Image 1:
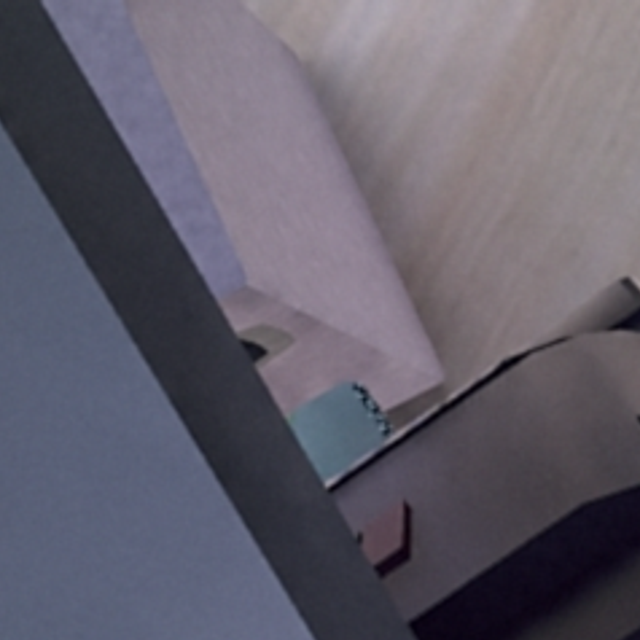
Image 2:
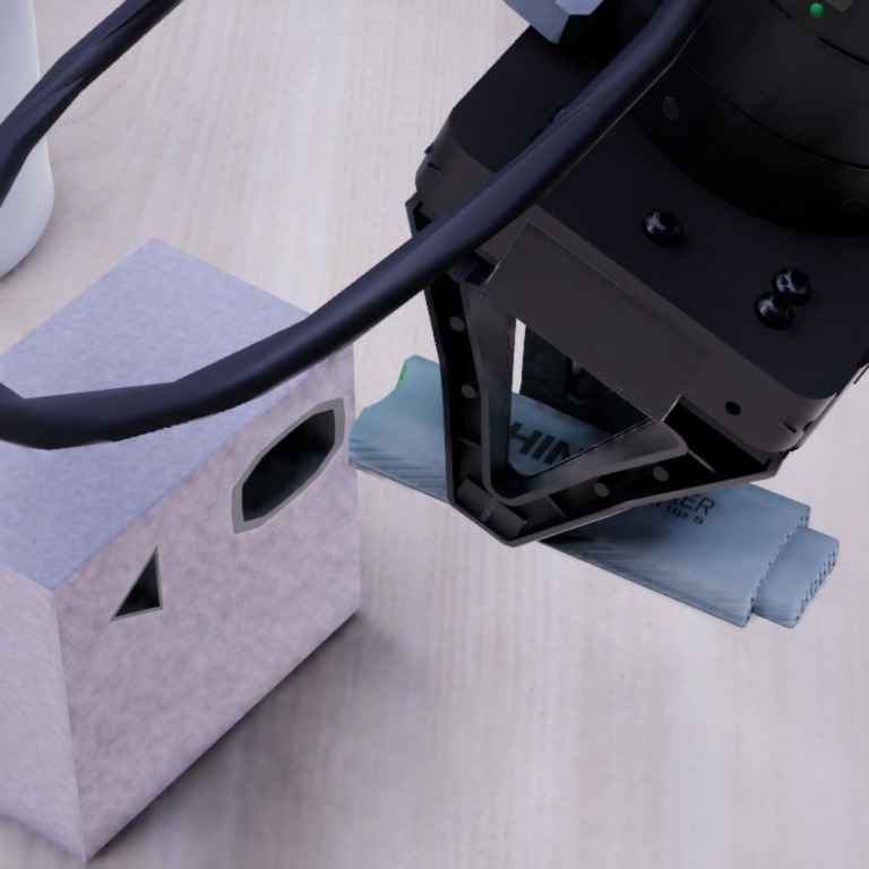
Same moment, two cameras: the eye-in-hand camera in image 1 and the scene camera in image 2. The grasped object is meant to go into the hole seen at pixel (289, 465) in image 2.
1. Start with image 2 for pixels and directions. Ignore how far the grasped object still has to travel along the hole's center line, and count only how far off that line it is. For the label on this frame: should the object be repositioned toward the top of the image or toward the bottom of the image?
Bottom
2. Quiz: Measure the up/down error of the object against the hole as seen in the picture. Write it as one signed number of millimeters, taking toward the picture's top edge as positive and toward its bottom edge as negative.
+15.8 mm
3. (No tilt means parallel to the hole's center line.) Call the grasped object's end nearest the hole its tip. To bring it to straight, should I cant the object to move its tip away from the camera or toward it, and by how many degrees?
Tip away from the camera, 7°
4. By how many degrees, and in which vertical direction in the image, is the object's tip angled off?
4° down
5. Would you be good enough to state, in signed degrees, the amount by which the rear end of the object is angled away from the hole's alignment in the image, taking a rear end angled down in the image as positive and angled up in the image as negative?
-4°
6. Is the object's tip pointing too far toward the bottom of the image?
Yes
